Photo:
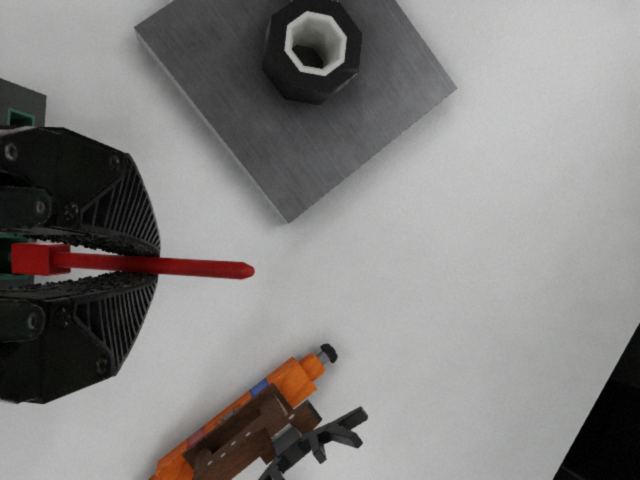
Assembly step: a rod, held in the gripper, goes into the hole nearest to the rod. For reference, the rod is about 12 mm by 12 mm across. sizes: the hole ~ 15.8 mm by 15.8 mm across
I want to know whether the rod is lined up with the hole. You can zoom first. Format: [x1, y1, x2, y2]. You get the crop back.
[0, 180, 130, 310]
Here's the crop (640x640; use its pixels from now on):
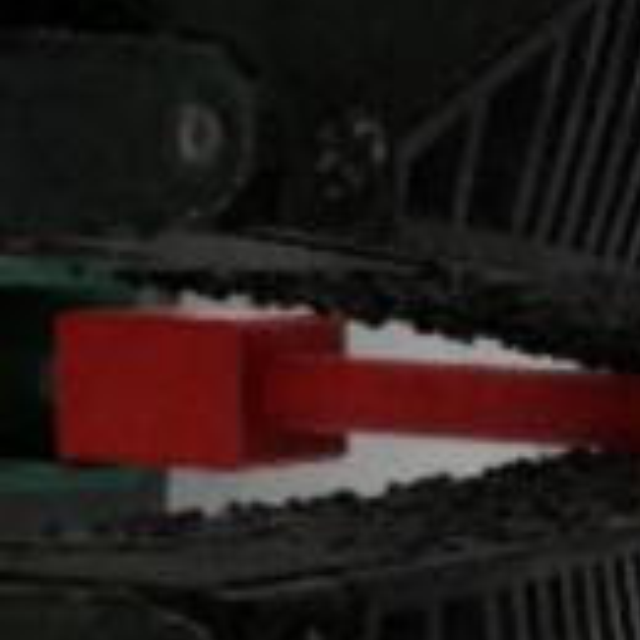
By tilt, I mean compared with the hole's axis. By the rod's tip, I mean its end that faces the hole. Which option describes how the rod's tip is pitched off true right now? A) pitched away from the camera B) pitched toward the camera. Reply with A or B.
A
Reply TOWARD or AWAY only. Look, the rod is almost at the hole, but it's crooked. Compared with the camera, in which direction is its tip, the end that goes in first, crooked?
AWAY
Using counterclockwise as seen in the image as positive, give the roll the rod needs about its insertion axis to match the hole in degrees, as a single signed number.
-5
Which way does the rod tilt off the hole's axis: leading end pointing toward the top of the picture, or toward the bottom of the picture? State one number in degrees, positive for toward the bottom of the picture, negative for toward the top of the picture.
0
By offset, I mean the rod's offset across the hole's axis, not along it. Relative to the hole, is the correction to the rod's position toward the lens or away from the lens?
Away from the lens
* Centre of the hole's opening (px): x=59, y=378
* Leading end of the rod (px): x=55, y=376
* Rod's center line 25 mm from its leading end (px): x=276, y=390
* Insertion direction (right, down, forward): [-0.95, -0.04, 0.31]
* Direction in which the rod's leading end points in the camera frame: [-0.93, -0.03, 0.38]
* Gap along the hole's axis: 4.6 mm
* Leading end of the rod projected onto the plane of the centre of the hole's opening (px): x=13, y=373
